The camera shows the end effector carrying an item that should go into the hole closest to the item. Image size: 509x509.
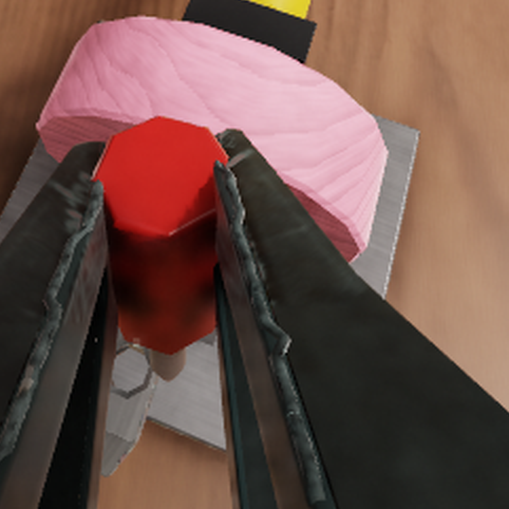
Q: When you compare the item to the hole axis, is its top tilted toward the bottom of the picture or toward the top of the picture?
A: Up
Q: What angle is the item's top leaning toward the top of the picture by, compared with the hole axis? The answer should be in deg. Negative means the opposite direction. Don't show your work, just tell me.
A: +16
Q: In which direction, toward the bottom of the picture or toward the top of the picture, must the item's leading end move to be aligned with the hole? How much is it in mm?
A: Up, 2.1 mm
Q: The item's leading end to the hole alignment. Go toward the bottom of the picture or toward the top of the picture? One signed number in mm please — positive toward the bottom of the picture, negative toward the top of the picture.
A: -2.1
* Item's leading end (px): [168, 373]
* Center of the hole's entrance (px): [127, 366]
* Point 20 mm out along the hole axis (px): [120, 355]
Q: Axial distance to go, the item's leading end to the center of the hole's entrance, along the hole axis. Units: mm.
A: Hard to tell from nearly end-on: probably 8 to 24 mm. A side view would settle it.
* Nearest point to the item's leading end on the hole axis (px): [122, 358]
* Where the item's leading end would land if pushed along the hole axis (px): [169, 380]
